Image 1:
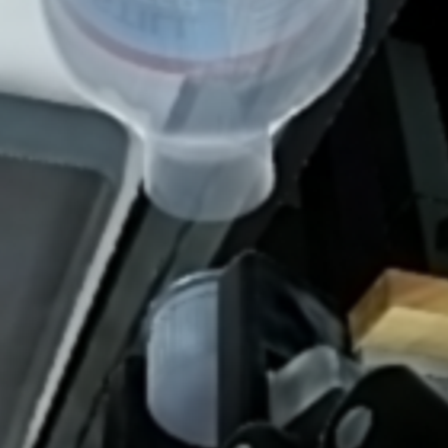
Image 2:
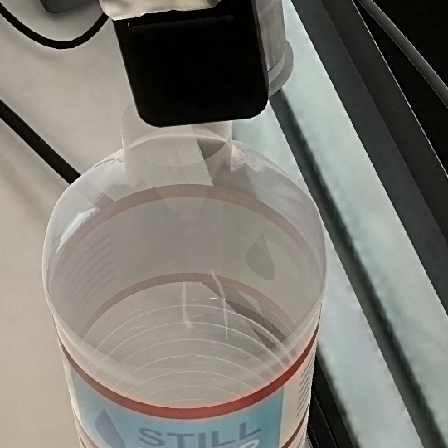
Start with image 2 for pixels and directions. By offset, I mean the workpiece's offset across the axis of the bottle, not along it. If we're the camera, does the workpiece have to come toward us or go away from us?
away from us
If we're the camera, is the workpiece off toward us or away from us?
toward us
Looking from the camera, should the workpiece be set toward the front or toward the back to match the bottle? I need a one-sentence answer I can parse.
It should be set toward the back.
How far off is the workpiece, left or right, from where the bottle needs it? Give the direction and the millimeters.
7.8 mm right
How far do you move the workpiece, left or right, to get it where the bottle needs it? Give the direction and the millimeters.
7.8 mm left
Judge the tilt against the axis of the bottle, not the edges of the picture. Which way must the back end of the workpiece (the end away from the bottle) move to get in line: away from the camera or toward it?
Toward it
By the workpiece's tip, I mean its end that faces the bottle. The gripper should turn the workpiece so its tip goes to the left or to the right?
So the tip goes to the left.
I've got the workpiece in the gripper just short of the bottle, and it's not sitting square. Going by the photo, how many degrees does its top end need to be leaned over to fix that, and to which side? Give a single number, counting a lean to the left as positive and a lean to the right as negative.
-7°
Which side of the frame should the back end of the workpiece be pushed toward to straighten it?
Right
